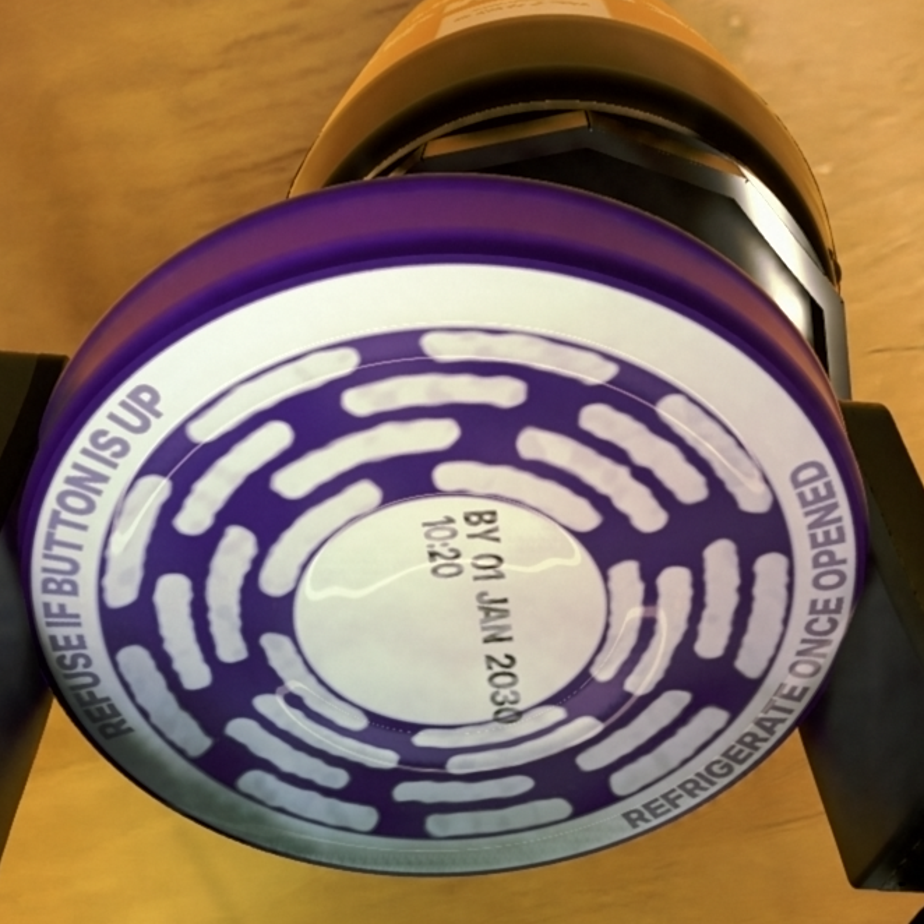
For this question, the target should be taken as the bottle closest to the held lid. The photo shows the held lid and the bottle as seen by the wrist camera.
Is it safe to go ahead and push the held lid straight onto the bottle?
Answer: No. Tilt the held lid's rear end 4° left and 9° closer to the camera, pivoting on its leading end. Shift the held lid 10 mm right and 1 mm closer to the camera. Then guide it straight on.

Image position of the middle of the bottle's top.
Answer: x=559, y=422

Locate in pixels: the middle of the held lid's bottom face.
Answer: x=449, y=547

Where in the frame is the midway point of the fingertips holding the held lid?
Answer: x=445, y=408

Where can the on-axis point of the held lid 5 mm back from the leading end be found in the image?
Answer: x=450, y=588

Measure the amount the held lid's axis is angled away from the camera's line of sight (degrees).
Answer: 41°

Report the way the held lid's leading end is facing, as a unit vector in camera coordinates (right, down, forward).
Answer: [-0.06, -0.57, 0.82]

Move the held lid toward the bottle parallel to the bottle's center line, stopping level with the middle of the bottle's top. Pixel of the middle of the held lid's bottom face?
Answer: x=462, y=426
